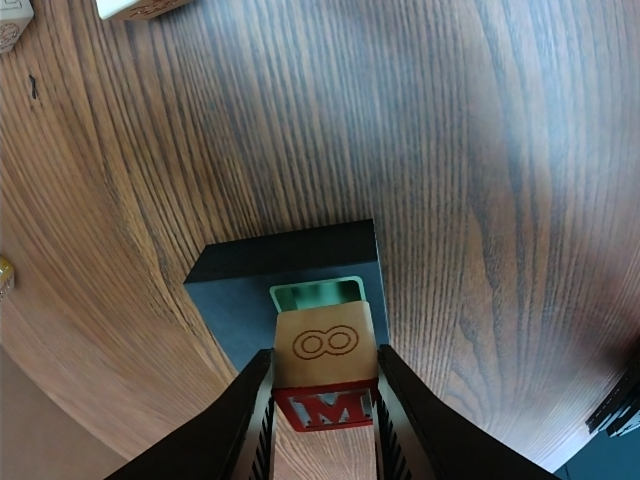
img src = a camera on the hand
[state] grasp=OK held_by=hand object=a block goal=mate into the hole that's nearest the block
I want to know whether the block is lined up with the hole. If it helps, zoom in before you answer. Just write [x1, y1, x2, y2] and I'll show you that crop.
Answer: [200, 210, 430, 440]
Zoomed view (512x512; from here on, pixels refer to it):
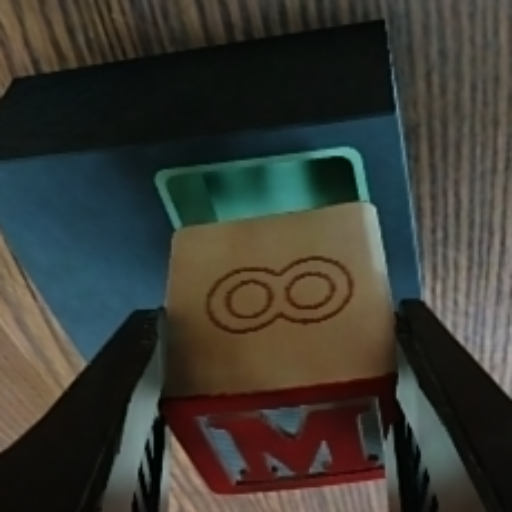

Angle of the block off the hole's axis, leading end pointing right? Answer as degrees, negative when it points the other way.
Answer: -5

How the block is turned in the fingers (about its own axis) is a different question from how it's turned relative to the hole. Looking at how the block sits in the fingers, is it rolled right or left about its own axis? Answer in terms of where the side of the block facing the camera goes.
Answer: Left

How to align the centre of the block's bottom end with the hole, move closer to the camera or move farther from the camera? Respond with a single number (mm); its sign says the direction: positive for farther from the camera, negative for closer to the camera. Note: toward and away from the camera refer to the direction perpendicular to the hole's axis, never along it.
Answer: +6

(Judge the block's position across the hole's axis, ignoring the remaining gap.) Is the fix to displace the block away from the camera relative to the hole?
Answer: Yes

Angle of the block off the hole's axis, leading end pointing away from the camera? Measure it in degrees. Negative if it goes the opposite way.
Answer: 0

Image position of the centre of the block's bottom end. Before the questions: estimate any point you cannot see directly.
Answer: (287, 277)

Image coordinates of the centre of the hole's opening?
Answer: (274, 233)

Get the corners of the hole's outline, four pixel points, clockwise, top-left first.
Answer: (161, 176), (350, 153), (375, 281), (212, 296)

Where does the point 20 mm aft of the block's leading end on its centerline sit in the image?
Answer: (292, 384)

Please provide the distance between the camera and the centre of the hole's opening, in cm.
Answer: 13.0 cm

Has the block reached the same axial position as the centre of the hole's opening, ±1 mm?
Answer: No

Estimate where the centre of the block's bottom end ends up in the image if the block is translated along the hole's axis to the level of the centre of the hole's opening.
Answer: (292, 211)

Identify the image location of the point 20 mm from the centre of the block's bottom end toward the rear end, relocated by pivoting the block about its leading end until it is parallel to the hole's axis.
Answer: (280, 383)
